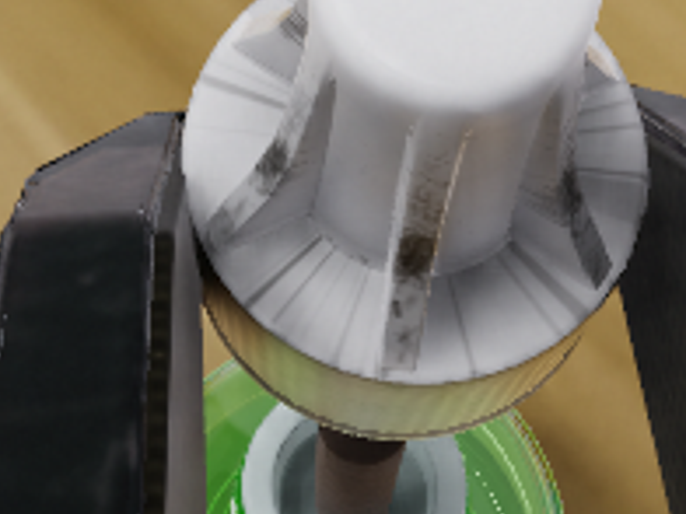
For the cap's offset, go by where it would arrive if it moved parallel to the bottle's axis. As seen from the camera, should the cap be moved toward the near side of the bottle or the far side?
near

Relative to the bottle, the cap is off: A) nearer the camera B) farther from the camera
B

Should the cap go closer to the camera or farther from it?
Closer

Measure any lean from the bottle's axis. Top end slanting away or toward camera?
toward

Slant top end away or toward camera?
away
